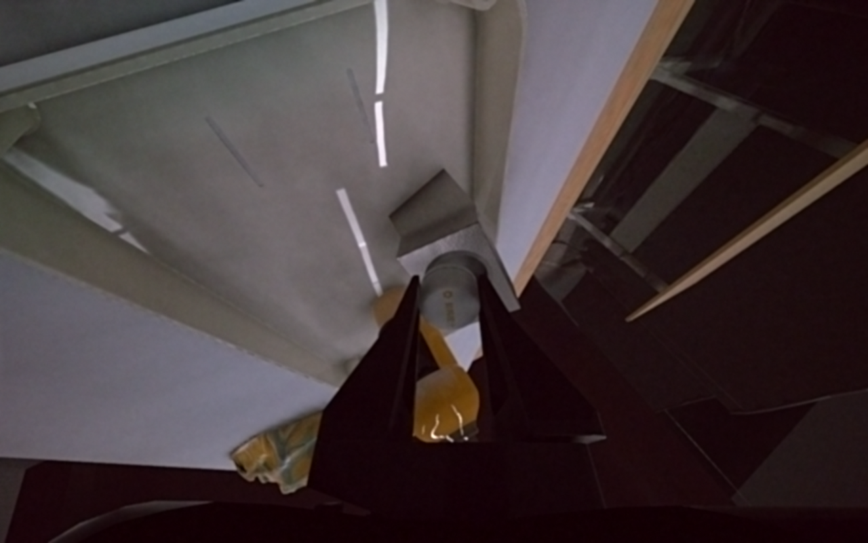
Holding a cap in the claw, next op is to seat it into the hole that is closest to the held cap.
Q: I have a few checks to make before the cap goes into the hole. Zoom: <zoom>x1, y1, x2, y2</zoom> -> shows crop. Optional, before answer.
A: <zoom>370, 200, 540, 370</zoom>
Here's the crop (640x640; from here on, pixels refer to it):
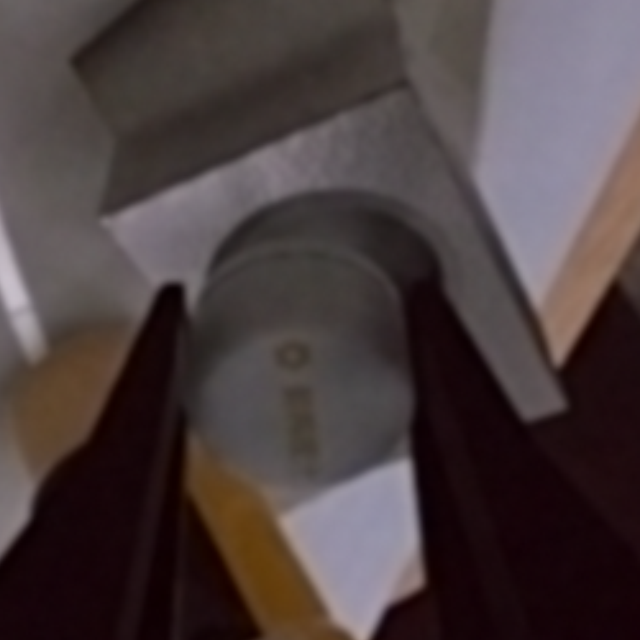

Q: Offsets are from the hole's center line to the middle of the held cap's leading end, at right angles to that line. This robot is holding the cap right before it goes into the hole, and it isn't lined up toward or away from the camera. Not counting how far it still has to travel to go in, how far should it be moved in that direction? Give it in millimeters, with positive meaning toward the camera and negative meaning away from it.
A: -8.0 mm

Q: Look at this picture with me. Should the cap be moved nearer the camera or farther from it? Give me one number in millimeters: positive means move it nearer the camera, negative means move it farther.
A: -8.0 mm

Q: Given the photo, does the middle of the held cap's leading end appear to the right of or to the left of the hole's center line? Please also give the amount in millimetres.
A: Left, 5.9 mm

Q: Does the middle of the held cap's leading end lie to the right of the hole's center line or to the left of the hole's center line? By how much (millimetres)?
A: Left, 5.9 mm

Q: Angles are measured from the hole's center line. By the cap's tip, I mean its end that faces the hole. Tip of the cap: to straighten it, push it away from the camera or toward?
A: Toward

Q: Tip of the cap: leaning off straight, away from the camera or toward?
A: Away

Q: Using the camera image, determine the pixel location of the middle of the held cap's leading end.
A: x=295, y=327

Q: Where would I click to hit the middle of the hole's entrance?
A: x=333, y=295

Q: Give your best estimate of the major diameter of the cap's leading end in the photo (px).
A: 213 px

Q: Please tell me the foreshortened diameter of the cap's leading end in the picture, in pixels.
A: 172 px

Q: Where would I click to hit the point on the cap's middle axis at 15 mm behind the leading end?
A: x=299, y=393

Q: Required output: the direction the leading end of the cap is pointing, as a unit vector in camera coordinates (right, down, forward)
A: [0.01, -0.54, 0.84]

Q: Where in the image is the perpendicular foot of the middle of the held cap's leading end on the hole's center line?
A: x=337, y=365

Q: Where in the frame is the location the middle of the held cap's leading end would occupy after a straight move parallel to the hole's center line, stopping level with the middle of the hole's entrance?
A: x=294, y=258
